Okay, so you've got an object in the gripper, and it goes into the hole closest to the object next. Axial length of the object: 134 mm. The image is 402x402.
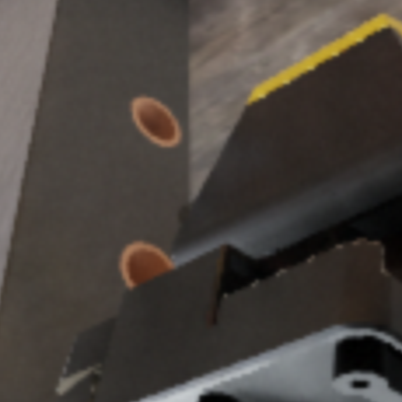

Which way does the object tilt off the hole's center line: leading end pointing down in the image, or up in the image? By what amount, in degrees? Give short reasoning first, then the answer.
Leading end at (197, 226)
10 mm back along its center line: (225, 206)
If it were straight, that would be at (225, 207)
The difference has a component of 0.8 px up in the image
At about 3.91 px/mm, that's 0.8 / 3.91 = 0.2 mm
Its rear end leans asin(0.2 / 10) = 1° that way, so its leading end points down in the image
Final answer: Down, 1°
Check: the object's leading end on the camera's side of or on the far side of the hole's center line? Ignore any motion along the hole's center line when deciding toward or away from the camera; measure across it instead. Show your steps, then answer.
Leading end at (197, 226), hole at (151, 273)
Gap along the axis ≈ 24.5 mm
Pushed straight in, it lands at (132, 272)
Its miss has a component of 14.0 px towards the camera
Scale that way ≈ 2.59 px/mm
Offset = 14.0 / 2.59 = 5.4 mm
Final answer: Camera's side
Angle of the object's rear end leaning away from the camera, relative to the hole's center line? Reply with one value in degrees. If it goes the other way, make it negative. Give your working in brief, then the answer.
Leading end at (197, 226)
10 mm back along its center line: (225, 206)
If it were straight, that would be at (225, 207)
The difference has a component of 0.2 px away from the camera
At about 2.22 px/mm, that's 0.2 / 2.22 = 0.1 mm
Its rear end leans asin(0.1 / 10) = 1° that way, so its leading end points towards the camera
Final answer: 1
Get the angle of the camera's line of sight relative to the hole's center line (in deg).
51°
